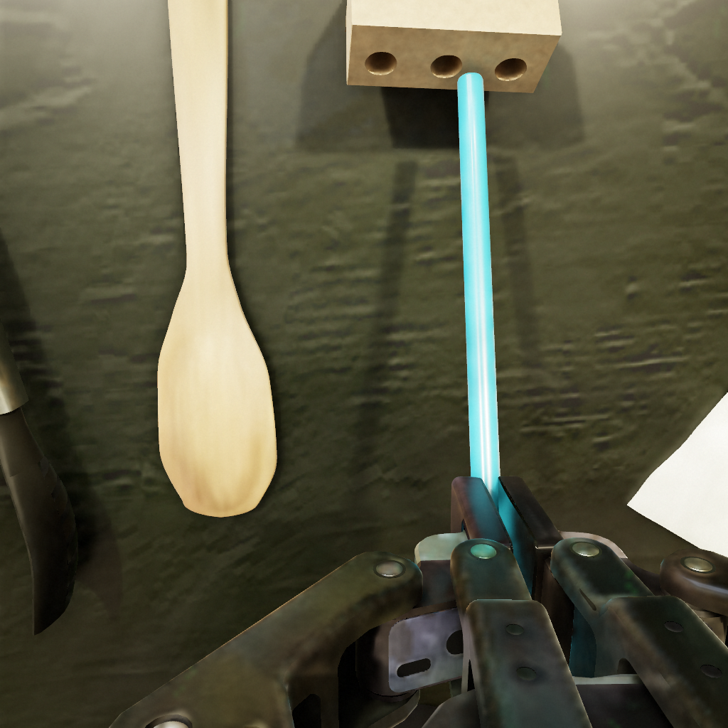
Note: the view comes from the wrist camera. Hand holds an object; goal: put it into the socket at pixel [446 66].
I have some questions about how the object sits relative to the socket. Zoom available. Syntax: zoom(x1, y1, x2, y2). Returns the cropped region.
zoom(410, 10, 550, 150)
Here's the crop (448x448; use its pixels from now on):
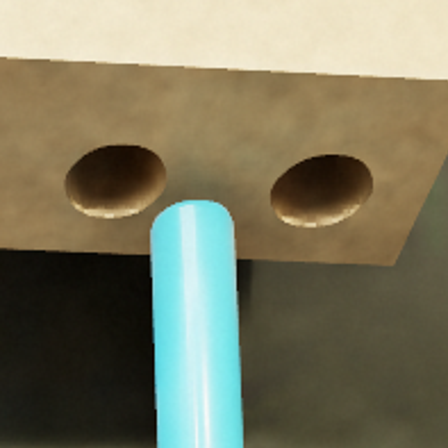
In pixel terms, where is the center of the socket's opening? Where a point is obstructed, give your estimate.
(115, 181)
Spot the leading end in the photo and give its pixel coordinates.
(191, 219)
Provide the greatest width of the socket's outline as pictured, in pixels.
103 px
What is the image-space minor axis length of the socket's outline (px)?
72 px
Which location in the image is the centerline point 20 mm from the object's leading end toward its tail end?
(199, 427)
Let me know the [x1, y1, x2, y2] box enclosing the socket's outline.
[64, 144, 167, 217]
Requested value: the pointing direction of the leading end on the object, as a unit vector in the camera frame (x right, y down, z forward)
[-0.01, -0.98, 0.18]
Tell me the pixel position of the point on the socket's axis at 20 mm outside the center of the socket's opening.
(127, 376)
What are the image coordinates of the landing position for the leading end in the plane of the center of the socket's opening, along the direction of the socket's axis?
(190, 198)
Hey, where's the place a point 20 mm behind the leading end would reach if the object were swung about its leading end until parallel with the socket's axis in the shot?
(206, 413)
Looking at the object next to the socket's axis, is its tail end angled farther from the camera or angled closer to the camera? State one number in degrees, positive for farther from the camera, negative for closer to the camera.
+6
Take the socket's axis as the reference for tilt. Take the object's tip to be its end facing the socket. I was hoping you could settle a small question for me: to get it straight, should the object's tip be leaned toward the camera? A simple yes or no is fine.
No
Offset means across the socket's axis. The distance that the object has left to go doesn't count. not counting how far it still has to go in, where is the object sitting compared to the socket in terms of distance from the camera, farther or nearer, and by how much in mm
farther, 3.4 mm
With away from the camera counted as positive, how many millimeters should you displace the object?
-3.4 mm
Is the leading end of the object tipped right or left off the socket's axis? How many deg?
right, 2°
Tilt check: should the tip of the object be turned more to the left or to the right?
left
